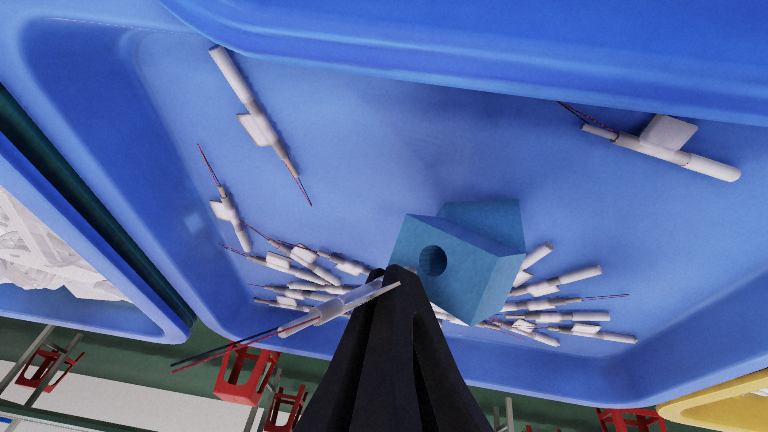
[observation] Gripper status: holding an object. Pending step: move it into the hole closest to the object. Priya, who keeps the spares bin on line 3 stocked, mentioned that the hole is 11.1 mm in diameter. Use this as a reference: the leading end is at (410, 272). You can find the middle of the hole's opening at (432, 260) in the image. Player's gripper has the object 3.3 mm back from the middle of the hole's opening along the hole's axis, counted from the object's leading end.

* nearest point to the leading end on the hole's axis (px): (428, 261)
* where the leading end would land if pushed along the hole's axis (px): (415, 271)
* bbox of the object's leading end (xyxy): [403, 264, 417, 279]
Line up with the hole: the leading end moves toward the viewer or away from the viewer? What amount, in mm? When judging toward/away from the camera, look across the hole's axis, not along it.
8 mm toward
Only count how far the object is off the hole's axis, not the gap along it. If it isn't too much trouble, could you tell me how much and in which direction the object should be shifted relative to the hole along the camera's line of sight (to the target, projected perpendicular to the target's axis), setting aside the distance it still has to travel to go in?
8 mm toward the camera
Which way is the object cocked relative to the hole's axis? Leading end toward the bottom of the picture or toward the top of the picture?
up
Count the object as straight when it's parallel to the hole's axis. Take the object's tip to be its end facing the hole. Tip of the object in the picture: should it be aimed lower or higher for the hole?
lower
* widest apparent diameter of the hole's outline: 32 px
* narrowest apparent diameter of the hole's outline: 28 px
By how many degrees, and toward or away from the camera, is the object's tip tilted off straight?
3 degrees, away from the camera.
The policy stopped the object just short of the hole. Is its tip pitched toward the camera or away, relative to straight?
Its tip is pitched away from the camera.
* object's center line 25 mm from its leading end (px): (370, 290)
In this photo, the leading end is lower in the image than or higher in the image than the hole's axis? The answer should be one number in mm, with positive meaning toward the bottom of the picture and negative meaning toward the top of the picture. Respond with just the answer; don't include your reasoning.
3
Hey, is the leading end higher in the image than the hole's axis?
no
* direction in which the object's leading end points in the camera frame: [0.53, -0.07, 0.85]
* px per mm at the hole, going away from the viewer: 2.5
